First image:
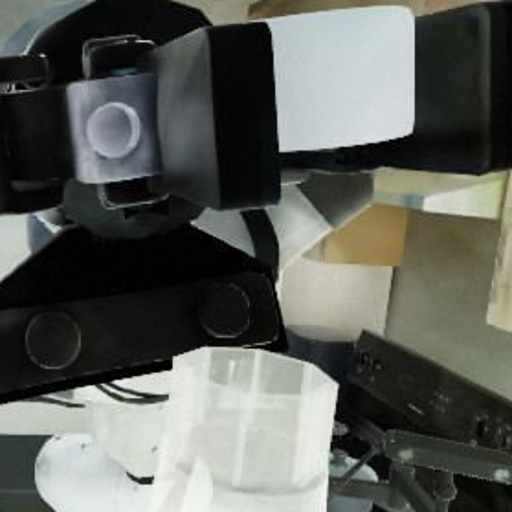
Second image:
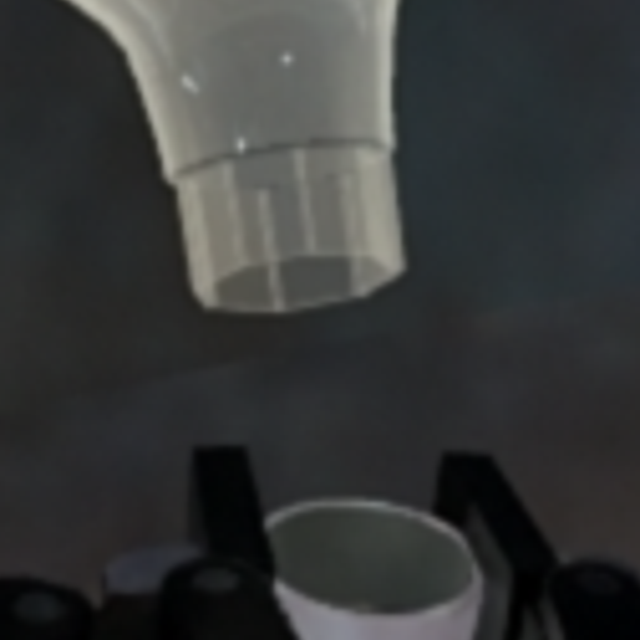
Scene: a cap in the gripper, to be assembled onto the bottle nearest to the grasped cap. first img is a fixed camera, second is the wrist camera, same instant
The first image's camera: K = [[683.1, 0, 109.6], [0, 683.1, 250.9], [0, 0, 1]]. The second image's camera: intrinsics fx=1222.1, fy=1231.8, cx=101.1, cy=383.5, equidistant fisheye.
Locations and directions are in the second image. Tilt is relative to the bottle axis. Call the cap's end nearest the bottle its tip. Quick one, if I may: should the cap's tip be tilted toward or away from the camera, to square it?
Away
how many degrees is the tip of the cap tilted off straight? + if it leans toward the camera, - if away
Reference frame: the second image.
+2°
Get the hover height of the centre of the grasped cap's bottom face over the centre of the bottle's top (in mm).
35.9
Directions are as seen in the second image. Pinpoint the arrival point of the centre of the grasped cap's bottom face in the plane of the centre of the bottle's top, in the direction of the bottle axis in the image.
[336, 276]
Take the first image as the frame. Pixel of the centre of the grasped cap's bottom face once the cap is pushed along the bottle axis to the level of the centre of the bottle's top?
[275, 366]
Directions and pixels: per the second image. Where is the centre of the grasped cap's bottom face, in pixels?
[366, 555]
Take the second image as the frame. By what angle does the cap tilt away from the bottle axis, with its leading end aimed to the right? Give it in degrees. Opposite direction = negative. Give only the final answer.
+12
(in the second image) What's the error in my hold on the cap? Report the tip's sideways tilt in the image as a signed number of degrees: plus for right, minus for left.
12°
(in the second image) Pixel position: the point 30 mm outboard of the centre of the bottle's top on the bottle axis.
[325, 513]
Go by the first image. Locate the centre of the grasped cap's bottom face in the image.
[303, 137]
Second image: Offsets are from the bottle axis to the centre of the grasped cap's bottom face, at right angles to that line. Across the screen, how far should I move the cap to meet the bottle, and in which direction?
4.6 mm to the left
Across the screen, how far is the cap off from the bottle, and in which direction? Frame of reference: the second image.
4.6 mm to the right
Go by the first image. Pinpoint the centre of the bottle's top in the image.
[253, 370]
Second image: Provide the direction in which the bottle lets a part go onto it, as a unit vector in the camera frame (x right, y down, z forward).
[-0.17, -0.93, -0.32]
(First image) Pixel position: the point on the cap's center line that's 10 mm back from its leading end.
[301, 69]
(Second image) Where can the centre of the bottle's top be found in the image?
[296, 279]
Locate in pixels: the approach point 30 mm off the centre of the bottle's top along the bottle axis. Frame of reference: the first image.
[276, 175]
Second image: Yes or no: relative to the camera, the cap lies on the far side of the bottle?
No
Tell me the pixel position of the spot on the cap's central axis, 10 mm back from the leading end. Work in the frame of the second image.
[356, 622]
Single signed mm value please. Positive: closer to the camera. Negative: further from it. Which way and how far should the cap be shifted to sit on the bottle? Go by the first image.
3.4
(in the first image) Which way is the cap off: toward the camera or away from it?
Away from the camera, 3.4 mm.
